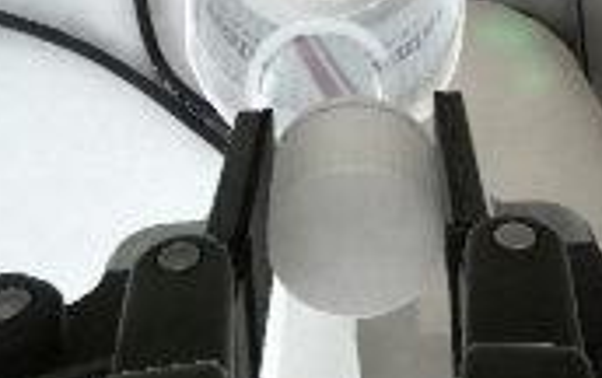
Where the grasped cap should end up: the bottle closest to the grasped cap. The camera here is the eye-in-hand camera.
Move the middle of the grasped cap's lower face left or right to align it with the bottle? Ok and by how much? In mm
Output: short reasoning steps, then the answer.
Leading end at [354, 168], bottle at [318, 142]
Gap along the axis ≈ 3.7 mm
Pushed straight on, it lands at [353, 154]
Its miss has a component of 35.2 px right
Scale that way ≈ 5.83 px/mm
Offset = 35.2 / 5.83 = 6.0 mm
Answer: left, 6.0 mm
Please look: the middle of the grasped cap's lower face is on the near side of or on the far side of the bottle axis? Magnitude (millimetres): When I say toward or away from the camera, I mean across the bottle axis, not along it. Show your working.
Leading end at [354, 168], bottle at [318, 142]
Gap along the axis ≈ 3.7 mm
Pushed straight on, it lands at [353, 154]
Its miss has a component of 12.3 px to the far side
Scale that way ≈ 5.16 px/mm
Offset = 12.3 / 5.16 = 2.4 mm
Answer: far side, 2.4 mm
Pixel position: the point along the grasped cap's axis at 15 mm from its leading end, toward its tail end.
[355, 231]
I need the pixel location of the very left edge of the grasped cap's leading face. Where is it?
[272, 168]
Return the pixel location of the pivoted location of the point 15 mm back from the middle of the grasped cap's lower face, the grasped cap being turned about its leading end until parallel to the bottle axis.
[355, 231]
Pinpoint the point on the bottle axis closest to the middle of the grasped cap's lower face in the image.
[318, 155]
